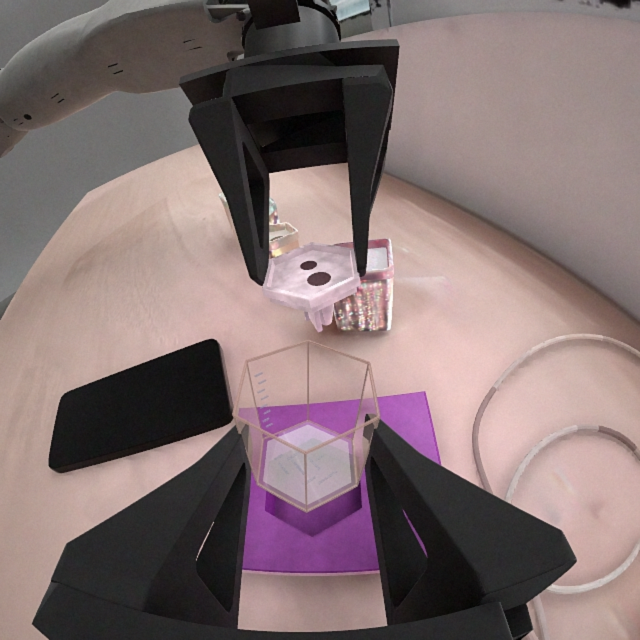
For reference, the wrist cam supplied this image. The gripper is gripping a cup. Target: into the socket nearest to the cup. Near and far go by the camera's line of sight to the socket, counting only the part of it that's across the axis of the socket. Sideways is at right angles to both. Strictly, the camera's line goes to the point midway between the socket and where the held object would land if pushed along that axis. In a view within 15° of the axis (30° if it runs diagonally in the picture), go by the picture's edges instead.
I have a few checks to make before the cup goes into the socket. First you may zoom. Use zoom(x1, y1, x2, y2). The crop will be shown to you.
zoom(160, 320, 440, 600)
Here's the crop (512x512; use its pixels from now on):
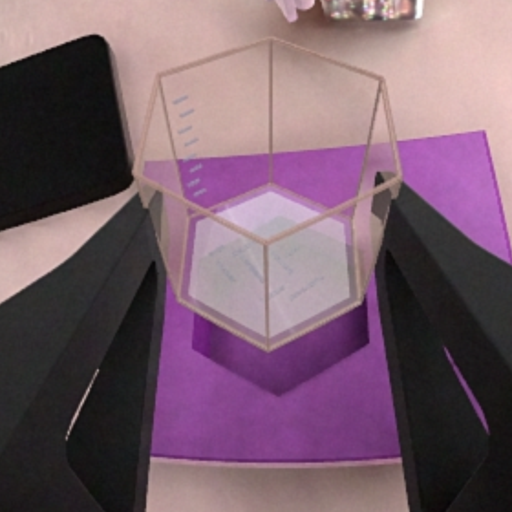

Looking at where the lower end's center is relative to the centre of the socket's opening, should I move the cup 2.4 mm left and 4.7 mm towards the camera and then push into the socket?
Not yet. Tilt the cup's back end 13° left and 4° towards the camera, pivoting on its lower end. Then make that move, and guide it straight in.
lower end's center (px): (269, 261)
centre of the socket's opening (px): (278, 301)
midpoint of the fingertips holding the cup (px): (267, 204)
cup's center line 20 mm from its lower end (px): (269, 207)
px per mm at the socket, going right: 4.3
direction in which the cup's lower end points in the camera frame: [-0.02, 0.83, 0.55]
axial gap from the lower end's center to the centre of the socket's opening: 11.9 mm
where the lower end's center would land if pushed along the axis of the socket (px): (279, 280)
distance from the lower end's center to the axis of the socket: 5.3 mm
